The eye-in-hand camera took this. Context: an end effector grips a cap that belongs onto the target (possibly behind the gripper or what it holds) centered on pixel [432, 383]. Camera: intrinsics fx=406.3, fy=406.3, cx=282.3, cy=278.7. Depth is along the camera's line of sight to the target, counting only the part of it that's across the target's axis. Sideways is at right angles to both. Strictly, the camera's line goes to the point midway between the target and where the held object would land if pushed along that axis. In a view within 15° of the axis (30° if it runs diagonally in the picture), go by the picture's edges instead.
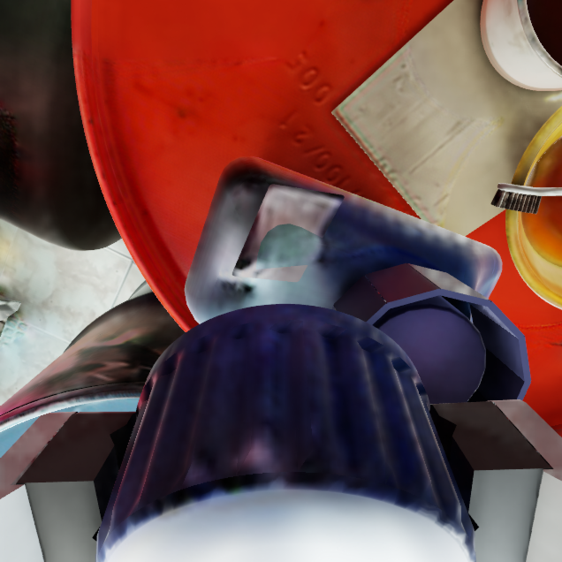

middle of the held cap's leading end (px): (283, 420)
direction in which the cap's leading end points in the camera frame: [-0.01, -0.50, 0.87]
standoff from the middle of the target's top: 16 mm
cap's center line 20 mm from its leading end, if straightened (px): (284, 514)
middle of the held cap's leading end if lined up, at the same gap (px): (465, 431)
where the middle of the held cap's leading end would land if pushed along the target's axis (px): (282, 374)
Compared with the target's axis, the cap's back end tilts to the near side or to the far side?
far side
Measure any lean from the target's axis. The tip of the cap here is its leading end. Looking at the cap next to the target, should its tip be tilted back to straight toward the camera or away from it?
Its tip should be tilted back away from the camera.
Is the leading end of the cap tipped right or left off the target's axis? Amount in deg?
right, 4.7 degrees
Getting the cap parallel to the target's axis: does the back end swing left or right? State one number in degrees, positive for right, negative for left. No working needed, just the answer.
4.7
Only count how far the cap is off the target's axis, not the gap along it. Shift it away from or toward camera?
Away
